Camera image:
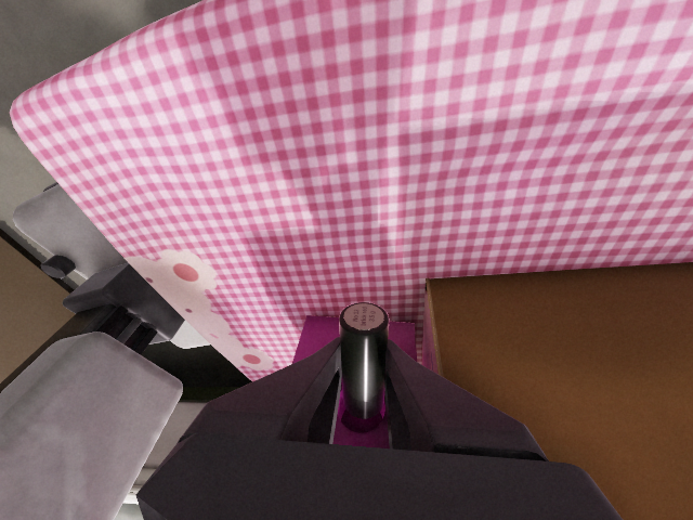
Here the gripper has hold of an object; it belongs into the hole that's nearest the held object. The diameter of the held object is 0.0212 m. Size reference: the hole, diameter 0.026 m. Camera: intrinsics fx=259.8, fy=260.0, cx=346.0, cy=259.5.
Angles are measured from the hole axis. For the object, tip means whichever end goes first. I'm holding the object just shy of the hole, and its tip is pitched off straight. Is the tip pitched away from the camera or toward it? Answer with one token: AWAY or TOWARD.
TOWARD

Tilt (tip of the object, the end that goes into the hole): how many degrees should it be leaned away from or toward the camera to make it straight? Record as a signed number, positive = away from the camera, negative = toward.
13°

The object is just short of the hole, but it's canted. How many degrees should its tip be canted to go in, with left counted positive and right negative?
-2°

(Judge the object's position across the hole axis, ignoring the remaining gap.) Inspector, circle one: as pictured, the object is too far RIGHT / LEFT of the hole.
Right
